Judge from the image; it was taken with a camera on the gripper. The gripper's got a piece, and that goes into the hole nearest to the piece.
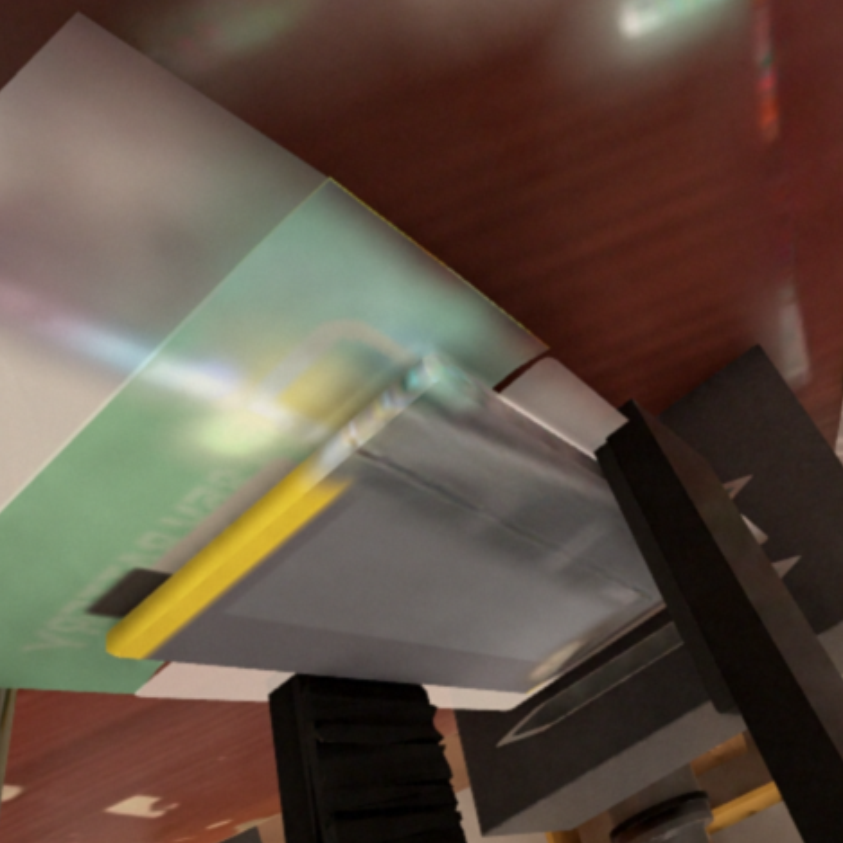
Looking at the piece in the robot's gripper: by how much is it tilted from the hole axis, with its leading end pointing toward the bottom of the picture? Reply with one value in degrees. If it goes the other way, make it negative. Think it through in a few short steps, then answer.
Leading end at x=634, y=628
50 mm back along its center line: x=492, y=589
If it were straight, that would be at x=499, y=574
The difference has a component of 16.6 px toward the bottom of the picture
At about 5.5 px/mm, that's 16.6 / 5.5 = 3.0 mm
Its back end leans asin(3.0 / 50) = 3° that way, so its leading end points toward the top of the picture
Answer: -3

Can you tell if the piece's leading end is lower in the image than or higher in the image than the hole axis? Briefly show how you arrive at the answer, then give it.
Leading end at x=634, y=628, hole at x=639, y=656
Gap along the axis ≈ 5.4 mm
Pushed straight in, it lands at x=645, y=633
Its miss has a component of 23.7 px toward the top of the picture
Scale that way ≈ 4.04 px/mm
Offset = 23.7 / 4.04 = 5.9 mm
Answer: Higher
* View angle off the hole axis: 32°
